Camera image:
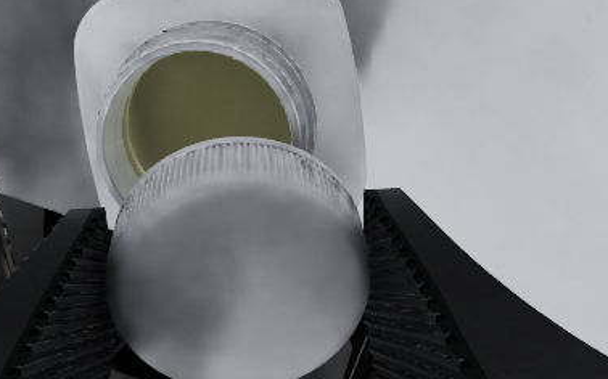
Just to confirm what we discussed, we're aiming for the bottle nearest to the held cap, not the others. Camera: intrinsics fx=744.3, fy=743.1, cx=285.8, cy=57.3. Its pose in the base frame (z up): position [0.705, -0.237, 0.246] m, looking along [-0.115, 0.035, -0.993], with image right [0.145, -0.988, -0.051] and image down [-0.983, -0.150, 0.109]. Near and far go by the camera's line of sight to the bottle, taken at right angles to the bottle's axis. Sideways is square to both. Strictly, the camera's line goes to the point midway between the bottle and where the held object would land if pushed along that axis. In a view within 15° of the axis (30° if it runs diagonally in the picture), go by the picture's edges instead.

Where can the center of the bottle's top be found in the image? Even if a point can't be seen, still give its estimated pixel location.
[197, 145]

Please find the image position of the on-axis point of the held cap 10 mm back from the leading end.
[239, 287]

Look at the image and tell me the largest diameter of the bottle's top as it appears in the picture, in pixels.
209 px

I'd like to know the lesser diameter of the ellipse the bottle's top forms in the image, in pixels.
201 px

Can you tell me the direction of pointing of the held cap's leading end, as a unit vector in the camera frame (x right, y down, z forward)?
[-0.07, -0.36, 0.93]

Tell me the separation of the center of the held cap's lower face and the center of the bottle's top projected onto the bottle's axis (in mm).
8.9 mm

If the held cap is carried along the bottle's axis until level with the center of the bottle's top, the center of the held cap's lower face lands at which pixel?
[245, 228]

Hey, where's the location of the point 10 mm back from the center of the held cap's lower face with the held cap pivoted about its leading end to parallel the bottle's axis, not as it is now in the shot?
[231, 271]

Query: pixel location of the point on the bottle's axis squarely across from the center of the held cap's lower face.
[187, 157]

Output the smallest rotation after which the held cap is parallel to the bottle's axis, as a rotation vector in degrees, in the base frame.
[-9, 14, 0]

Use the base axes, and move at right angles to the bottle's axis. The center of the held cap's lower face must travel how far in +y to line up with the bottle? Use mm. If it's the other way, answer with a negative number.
10.1

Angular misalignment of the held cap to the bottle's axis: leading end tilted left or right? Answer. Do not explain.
Left

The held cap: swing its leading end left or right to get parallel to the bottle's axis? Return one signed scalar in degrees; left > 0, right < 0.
-12.6

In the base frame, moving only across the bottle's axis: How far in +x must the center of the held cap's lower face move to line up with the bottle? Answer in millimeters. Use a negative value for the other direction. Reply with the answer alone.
13.2

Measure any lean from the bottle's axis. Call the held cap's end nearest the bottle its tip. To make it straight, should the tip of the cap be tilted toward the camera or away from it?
The tip should be tilted 10.3° away from the camera.

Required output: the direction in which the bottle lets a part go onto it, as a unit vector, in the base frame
[0.00, 0.00, -1.00]

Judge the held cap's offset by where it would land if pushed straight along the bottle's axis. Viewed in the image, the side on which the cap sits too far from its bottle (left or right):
Right

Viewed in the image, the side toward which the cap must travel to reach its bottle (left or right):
Left

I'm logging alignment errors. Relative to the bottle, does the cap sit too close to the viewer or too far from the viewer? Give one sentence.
It sits too far from the viewer.
